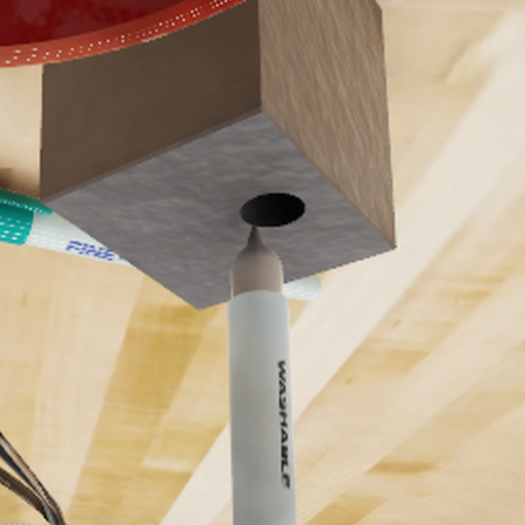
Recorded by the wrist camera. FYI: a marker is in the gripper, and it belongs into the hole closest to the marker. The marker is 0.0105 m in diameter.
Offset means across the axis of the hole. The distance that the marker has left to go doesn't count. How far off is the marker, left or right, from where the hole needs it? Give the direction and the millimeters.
3 mm left

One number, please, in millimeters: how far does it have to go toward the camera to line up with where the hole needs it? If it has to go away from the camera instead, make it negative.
+2 mm

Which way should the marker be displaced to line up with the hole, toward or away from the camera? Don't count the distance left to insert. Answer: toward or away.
toward
